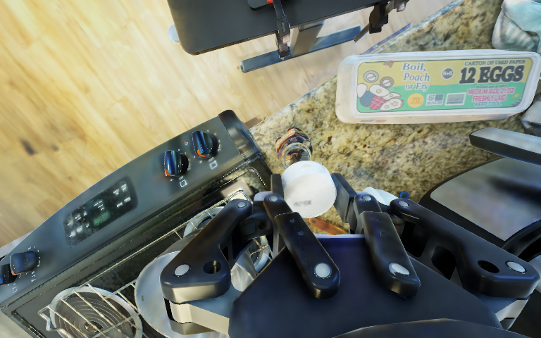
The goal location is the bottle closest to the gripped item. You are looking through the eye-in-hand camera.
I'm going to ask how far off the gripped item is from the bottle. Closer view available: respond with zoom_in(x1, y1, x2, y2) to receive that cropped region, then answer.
zoom_in(260, 120, 370, 230)
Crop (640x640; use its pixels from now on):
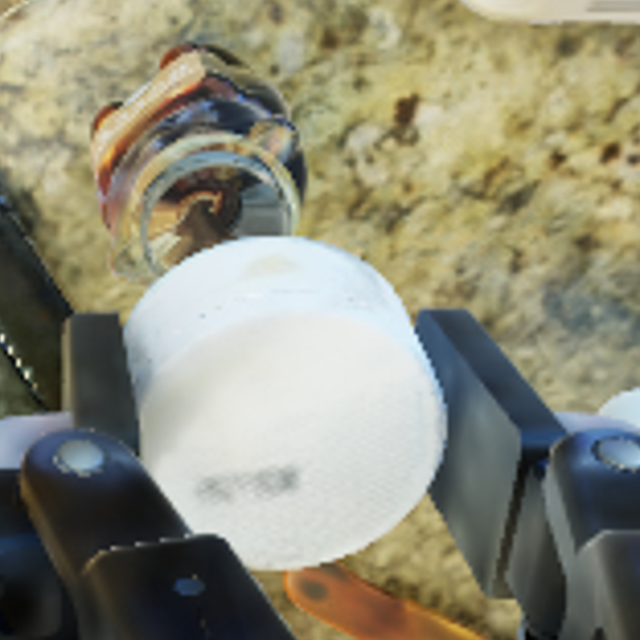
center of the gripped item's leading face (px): (262, 369)
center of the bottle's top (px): (218, 234)
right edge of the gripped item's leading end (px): (411, 367)
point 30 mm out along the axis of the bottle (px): (231, 271)
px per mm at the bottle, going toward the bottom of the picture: 4.3
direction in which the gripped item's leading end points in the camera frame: [-0.02, -0.46, 0.89]
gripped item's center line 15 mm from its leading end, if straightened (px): (277, 410)
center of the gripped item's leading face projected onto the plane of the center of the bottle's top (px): (201, 195)
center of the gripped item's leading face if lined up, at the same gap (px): (288, 430)
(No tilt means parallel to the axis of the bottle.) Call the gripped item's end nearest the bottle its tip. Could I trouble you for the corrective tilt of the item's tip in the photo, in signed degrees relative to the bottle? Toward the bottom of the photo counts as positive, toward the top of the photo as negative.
+11°
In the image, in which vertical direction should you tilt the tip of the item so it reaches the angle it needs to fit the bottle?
Down
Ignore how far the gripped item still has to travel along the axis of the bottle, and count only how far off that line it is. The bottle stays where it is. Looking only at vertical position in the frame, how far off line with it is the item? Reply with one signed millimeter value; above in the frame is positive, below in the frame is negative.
+9.0 mm
